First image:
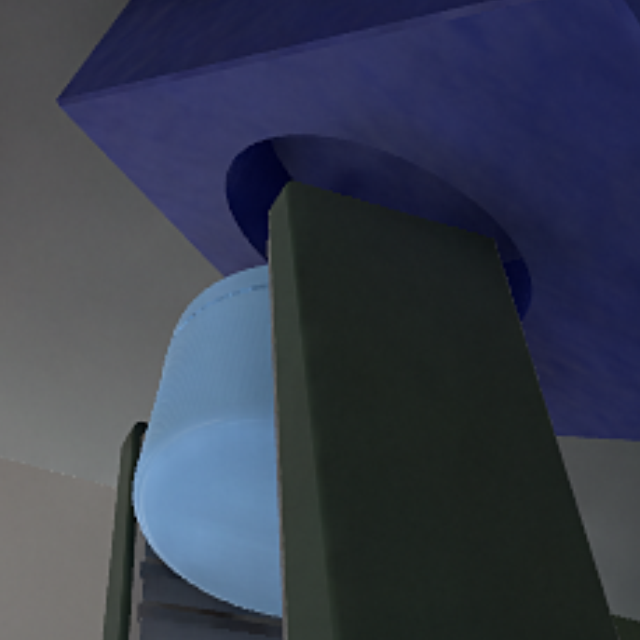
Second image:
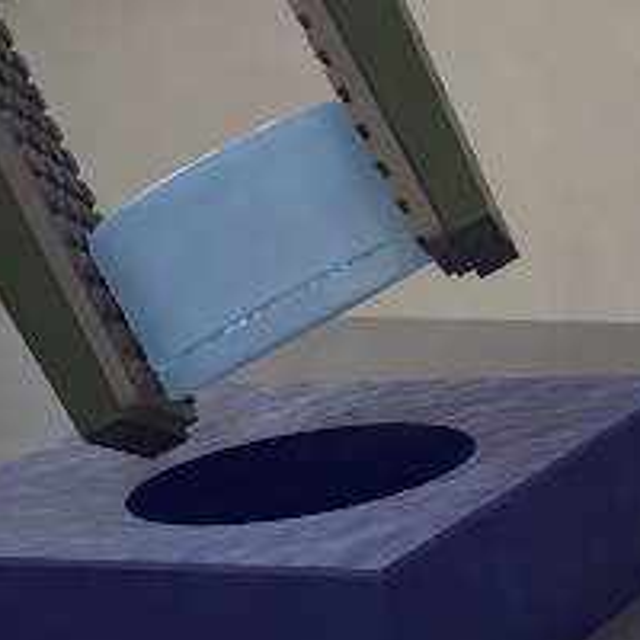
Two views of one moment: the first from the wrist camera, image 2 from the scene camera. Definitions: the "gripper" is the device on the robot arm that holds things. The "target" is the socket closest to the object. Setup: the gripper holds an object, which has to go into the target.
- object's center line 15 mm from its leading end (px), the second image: (235, 201)
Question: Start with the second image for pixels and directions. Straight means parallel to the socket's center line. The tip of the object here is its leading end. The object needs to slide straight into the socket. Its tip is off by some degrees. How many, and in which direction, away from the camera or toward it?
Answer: 11 degrees, toward the camera.
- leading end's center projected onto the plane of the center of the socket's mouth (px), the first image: (366, 257)
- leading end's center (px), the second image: (306, 329)
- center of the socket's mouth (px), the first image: (372, 245)
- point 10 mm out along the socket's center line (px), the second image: (285, 378)
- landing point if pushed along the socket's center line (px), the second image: (330, 465)
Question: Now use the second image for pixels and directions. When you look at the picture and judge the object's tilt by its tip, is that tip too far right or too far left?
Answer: The tip is too far right.
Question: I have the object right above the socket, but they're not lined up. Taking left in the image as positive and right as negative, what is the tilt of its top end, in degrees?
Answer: 19°
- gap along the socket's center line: 14.6 mm
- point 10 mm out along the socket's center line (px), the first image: (338, 320)
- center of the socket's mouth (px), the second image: (301, 470)
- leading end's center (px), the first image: (316, 369)
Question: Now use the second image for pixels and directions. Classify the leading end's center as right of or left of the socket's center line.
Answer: right
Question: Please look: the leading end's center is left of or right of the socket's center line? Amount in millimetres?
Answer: right, 3.0 mm
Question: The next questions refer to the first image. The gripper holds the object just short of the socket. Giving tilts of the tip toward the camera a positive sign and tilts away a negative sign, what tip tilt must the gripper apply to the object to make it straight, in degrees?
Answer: +19°
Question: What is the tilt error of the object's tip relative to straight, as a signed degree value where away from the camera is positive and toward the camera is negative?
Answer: +19°
